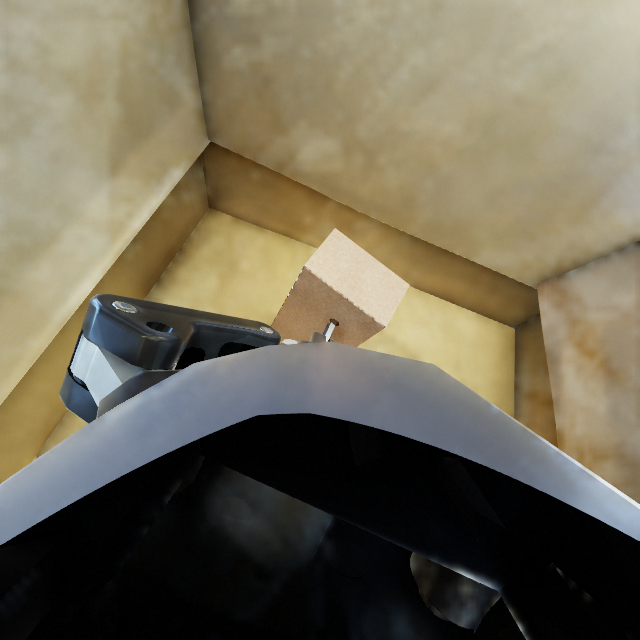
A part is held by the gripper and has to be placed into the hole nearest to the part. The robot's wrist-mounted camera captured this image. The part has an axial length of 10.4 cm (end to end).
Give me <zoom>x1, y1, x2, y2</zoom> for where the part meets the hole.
<zoom>300, 280, 400, 380</zoom>
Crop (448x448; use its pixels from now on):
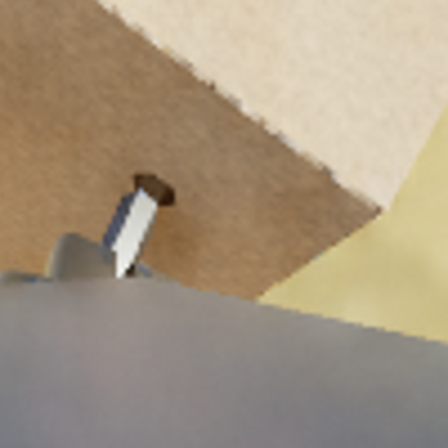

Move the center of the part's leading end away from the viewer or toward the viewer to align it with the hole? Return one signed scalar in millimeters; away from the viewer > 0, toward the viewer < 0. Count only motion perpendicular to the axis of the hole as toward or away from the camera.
1.6
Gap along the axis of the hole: 3.9 mm
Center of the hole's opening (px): (153, 189)
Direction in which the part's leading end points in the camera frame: [0.33, -0.68, 0.65]

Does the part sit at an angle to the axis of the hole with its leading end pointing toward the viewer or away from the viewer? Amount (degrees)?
Unclear from this view: probably between 7 deg away and 36 deg away. I'd look again from closer, or from another side.
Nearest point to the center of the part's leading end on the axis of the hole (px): (139, 210)
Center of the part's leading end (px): (141, 204)
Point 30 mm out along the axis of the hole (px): (33, 368)
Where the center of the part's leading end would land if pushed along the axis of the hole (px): (155, 183)
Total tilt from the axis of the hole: 14 deg
